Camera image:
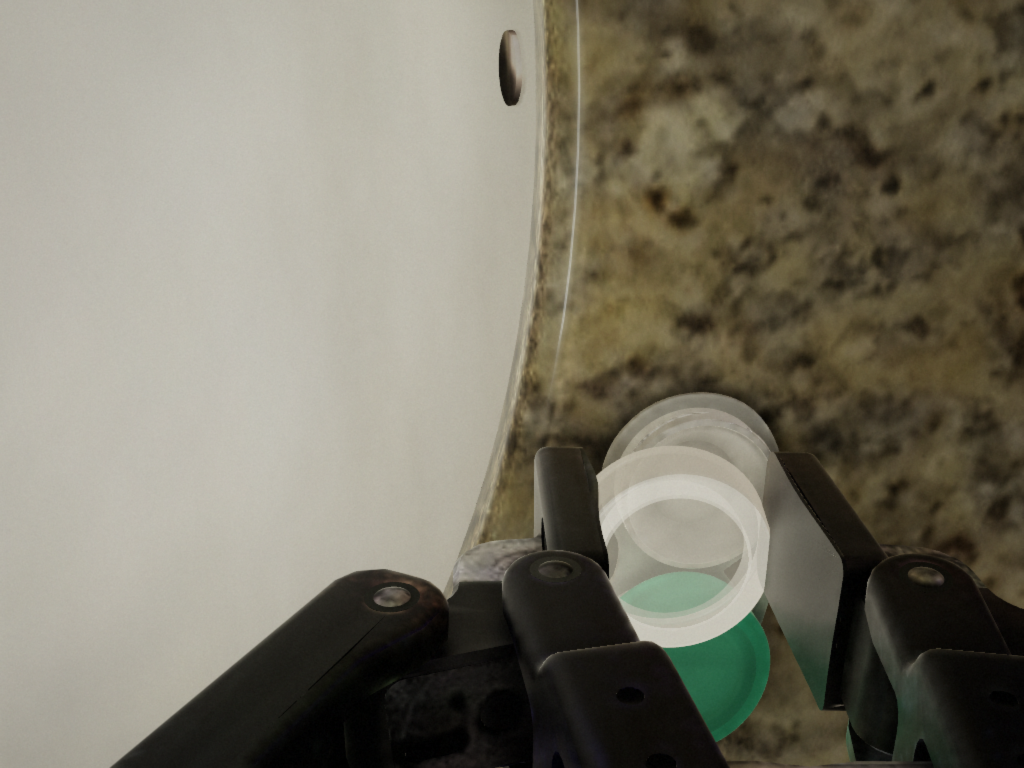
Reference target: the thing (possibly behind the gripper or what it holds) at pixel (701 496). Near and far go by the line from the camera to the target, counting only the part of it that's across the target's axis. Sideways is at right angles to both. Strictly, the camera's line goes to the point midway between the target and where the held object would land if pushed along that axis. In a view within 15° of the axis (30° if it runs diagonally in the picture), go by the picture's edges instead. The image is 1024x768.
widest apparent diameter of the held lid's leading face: 201 px
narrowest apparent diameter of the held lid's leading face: 177 px
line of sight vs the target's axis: 29 degrees

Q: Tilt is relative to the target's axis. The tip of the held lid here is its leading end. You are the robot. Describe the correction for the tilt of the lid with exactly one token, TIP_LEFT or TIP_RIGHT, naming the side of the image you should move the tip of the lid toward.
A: TIP_LEFT

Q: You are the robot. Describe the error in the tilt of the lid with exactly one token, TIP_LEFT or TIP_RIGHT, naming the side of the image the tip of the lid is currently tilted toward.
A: TIP_RIGHT
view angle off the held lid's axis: 29 degrees
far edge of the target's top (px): [738, 557]
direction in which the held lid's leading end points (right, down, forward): [-0.03, -0.34, 0.94]
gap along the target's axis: 0.009 m
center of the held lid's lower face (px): [666, 537]
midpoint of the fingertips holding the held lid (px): [671, 503]
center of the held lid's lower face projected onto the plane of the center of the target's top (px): [653, 514]
